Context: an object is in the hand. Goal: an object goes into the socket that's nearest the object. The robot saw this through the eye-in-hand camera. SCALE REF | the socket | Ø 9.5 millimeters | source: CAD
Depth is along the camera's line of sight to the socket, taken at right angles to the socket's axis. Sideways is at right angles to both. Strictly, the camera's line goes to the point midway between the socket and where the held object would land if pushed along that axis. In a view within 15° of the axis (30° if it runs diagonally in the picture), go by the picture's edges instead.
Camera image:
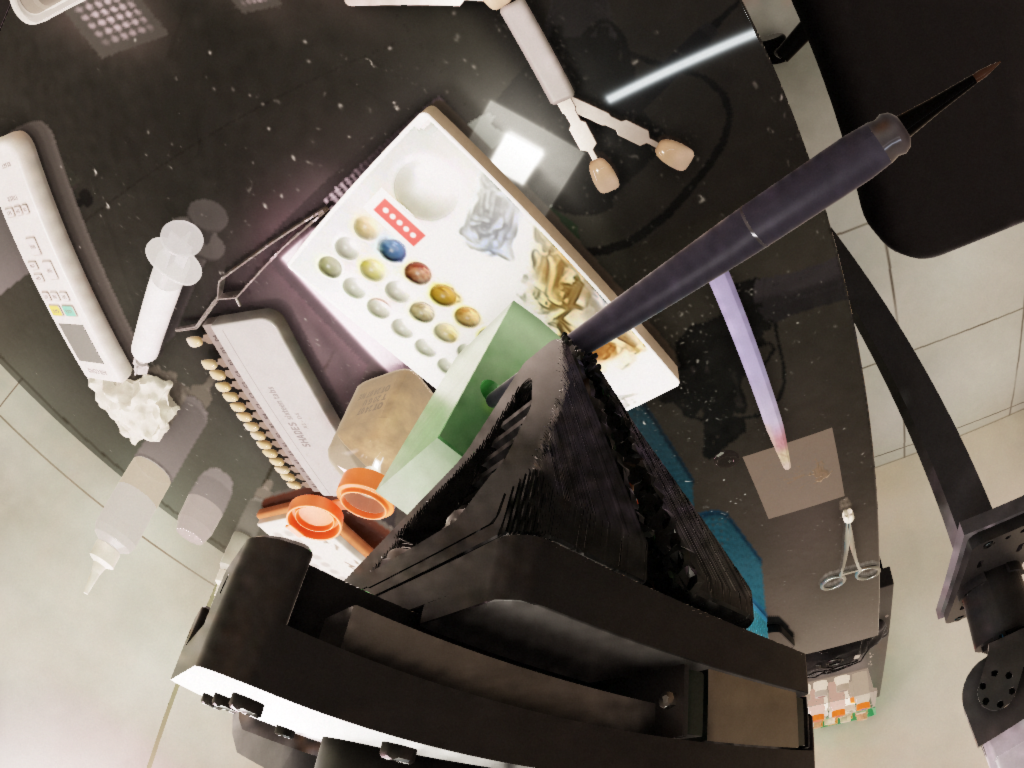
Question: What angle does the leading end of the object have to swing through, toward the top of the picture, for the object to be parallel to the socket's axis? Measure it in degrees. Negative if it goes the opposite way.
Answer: -4
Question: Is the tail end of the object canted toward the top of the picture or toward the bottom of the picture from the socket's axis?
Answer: Down
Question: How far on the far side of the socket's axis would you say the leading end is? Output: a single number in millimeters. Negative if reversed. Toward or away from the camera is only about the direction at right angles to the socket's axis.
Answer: -5
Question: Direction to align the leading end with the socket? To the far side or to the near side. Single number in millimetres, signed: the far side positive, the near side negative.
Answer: 5
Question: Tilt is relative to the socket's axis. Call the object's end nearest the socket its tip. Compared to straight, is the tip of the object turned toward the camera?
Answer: No
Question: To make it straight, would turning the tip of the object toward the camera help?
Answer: Yes
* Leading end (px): (490, 402)
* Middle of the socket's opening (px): (492, 392)
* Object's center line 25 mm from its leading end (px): (540, 369)
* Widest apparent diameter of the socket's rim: 30 px
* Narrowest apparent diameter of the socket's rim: 19 px
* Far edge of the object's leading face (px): (494, 398)
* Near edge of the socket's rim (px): (485, 398)
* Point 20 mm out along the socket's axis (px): (532, 358)
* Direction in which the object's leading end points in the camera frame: [-0.58, 0.39, 0.72]
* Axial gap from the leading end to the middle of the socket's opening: 1 mm
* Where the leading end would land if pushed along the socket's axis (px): (489, 403)
